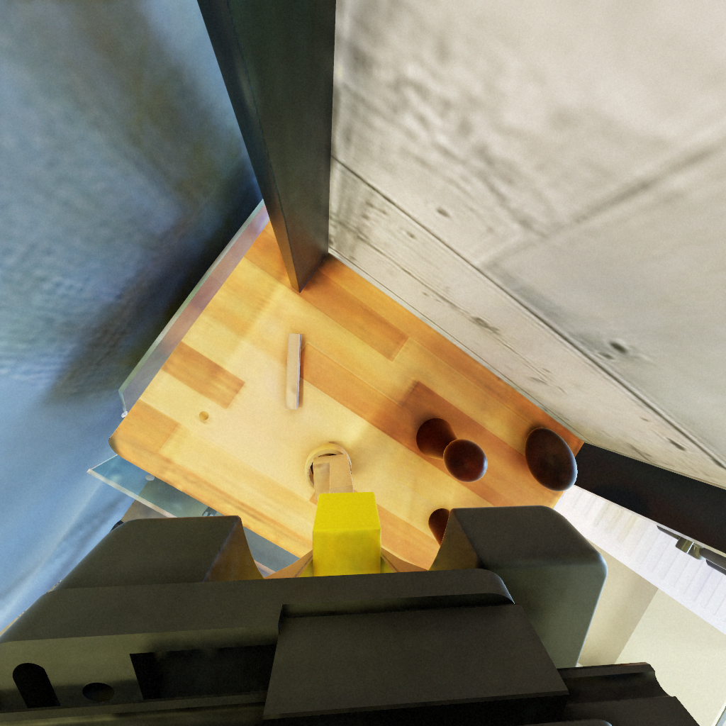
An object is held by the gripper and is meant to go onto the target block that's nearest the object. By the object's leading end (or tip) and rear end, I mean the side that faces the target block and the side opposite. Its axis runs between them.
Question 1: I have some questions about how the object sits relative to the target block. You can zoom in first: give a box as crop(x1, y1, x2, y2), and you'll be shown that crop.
crop(270, 430, 450, 610)
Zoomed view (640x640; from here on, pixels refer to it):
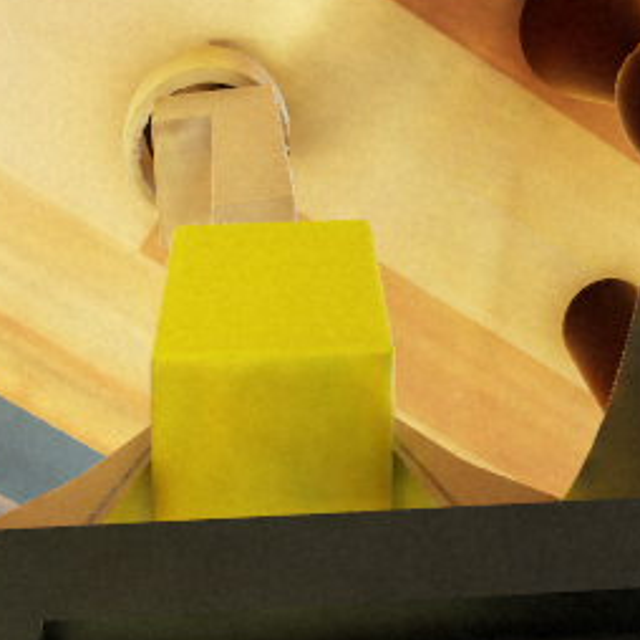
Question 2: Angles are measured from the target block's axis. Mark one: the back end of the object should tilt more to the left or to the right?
right
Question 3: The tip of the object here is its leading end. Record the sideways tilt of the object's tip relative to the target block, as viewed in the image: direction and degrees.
Right, 4°
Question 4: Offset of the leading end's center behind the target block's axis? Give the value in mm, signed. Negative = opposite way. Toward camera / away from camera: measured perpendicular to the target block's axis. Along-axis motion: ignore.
-0.2
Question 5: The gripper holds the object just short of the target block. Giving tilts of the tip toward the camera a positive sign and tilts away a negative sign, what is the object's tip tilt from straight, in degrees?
+3°
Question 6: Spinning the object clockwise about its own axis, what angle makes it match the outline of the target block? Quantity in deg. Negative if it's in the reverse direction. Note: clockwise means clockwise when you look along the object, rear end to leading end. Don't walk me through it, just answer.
-4
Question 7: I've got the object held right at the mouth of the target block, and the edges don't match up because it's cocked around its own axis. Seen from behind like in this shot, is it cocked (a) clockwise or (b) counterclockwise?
a
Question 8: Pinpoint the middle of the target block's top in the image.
[257, 277]
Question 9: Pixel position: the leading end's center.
[272, 411]
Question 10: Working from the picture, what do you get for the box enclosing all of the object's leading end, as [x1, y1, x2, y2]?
[172, 215, 371, 603]
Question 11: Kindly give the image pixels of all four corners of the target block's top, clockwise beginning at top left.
[209, 204], [292, 192], [305, 348], [222, 362]
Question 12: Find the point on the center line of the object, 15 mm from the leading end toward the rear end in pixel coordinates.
[272, 497]
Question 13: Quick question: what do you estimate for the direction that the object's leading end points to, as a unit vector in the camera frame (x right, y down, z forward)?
[-0.06, -0.08, 0.99]
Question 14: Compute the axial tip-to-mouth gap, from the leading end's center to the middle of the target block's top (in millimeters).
35.6 mm
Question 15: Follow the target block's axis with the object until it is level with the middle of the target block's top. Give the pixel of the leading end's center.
[258, 275]
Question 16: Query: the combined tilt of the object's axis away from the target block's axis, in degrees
5°
